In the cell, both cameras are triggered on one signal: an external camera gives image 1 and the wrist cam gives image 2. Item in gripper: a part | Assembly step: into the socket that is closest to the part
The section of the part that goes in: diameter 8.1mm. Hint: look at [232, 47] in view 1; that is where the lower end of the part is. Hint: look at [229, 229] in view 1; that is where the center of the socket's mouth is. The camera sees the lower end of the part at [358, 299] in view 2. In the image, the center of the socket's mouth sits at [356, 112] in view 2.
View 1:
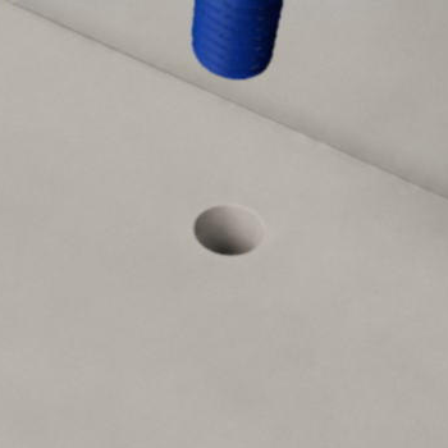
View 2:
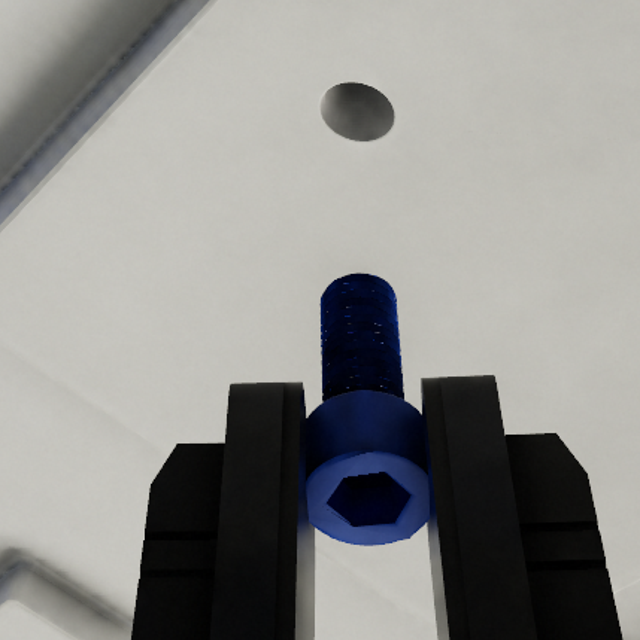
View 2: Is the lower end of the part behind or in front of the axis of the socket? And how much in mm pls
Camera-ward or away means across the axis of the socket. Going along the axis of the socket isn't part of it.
in front, 1.2 mm

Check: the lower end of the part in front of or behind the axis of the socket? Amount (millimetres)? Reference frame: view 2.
in front, 1.2 mm

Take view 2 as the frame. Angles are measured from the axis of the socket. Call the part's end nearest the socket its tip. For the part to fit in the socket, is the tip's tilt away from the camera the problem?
Yes

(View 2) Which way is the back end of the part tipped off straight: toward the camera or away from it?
The back end is tipped toward the camera.

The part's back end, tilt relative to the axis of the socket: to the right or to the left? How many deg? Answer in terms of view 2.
right, 11°

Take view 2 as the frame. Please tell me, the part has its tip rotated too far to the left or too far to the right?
Too far to the left.

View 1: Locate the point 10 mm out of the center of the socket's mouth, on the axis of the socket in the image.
[228, 169]

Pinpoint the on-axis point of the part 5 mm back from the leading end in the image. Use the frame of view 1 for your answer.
[237, 8]

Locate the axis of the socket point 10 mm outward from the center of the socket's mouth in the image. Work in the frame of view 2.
[340, 166]

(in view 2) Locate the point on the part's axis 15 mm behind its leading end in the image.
[363, 399]

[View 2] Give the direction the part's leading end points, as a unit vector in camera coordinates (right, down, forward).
[0.05, -0.51, 0.86]

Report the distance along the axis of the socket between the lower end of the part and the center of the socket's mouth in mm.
30.7 mm

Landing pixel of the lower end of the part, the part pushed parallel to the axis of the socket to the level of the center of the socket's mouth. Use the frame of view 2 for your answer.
[405, 118]

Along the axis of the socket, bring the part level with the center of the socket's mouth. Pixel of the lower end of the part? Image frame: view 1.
[235, 262]
